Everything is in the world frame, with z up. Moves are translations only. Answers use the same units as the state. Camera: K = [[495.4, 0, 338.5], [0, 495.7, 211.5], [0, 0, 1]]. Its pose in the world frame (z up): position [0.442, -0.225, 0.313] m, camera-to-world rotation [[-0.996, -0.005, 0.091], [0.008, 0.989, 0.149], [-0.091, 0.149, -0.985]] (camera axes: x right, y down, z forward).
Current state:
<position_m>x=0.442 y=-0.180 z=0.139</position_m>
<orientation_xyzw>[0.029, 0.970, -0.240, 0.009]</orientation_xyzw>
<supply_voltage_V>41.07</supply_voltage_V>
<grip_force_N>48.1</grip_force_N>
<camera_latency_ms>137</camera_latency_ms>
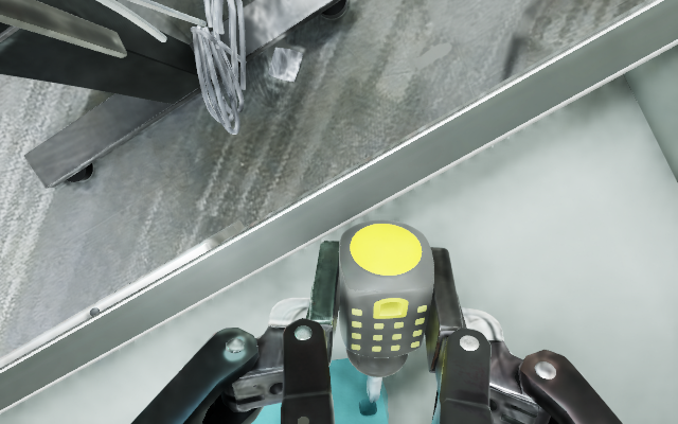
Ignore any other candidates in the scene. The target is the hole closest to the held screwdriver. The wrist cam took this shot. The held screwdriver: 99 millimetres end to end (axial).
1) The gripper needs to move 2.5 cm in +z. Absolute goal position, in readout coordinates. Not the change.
x=0.442 y=-0.180 z=0.164

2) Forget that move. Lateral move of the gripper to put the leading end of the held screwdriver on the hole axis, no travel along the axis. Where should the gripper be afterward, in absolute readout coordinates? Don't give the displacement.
x=0.444 y=-0.179 z=0.141
